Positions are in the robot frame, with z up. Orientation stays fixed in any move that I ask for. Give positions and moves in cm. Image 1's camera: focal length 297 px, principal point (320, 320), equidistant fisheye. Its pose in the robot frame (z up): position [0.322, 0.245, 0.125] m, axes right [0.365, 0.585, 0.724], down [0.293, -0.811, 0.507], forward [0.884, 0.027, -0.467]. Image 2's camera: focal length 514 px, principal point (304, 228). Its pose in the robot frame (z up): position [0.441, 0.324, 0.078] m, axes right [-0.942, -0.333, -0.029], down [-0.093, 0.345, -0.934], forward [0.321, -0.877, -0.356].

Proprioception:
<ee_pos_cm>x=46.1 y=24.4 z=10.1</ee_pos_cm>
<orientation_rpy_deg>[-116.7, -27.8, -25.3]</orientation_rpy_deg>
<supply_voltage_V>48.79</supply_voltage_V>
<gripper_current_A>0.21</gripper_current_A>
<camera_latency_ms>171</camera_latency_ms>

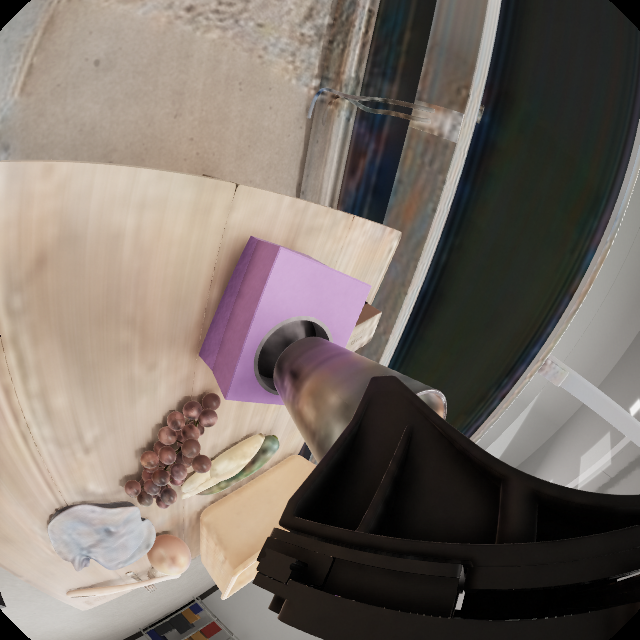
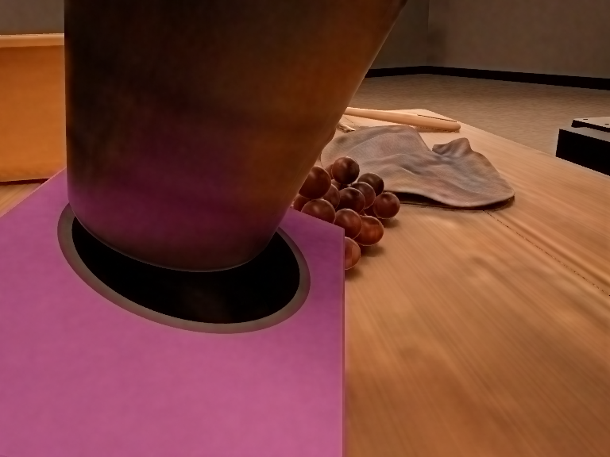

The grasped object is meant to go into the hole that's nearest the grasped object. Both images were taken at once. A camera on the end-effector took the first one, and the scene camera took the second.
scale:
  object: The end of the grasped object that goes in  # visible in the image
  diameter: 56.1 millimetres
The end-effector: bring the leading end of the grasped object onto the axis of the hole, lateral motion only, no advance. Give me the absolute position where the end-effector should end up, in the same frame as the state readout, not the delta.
x=45.3 y=24.7 z=9.7
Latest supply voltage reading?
48.79 V
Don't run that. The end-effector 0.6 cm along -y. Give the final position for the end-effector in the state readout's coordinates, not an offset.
x=46.1 y=23.8 z=10.1
